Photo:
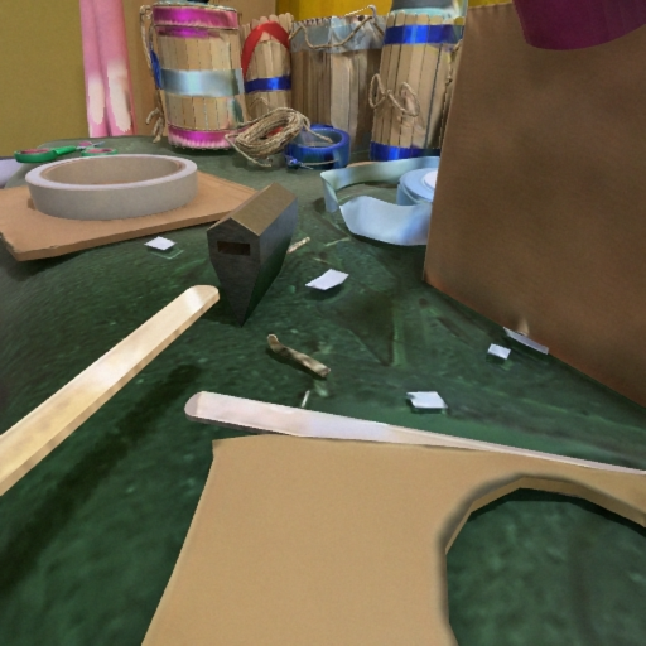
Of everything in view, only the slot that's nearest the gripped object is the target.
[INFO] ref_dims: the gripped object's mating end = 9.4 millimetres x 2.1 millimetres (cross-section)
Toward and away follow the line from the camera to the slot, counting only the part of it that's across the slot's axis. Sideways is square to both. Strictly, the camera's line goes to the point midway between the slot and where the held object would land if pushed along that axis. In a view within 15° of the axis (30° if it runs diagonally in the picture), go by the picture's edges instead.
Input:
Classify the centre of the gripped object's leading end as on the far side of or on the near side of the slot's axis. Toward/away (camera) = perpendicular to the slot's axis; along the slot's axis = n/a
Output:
Near side
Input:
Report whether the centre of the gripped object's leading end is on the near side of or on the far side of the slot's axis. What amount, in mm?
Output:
Near side, 4.1 mm
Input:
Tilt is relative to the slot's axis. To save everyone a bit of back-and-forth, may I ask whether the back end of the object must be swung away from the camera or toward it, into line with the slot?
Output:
Toward
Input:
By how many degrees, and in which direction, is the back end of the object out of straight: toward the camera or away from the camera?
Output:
8.3°, away from the camera
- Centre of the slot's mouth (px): (233, 248)
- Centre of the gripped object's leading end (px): (209, 288)
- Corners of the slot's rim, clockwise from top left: (216, 240), (249, 243), (250, 256), (218, 252)
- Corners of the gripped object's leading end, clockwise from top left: (197, 283), (221, 287), (222, 294), (199, 290)
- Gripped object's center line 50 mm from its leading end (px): (56, 414)
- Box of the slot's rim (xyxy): [216, 240, 250, 256]
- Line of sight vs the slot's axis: 31.6°
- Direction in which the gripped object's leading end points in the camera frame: [0.35, -0.52, 0.77]
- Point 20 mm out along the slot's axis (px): (208, 272)
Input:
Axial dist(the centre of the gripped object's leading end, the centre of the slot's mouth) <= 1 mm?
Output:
No
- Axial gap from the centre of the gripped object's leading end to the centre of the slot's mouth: 30.6 mm
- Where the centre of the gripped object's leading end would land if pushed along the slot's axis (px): (248, 248)
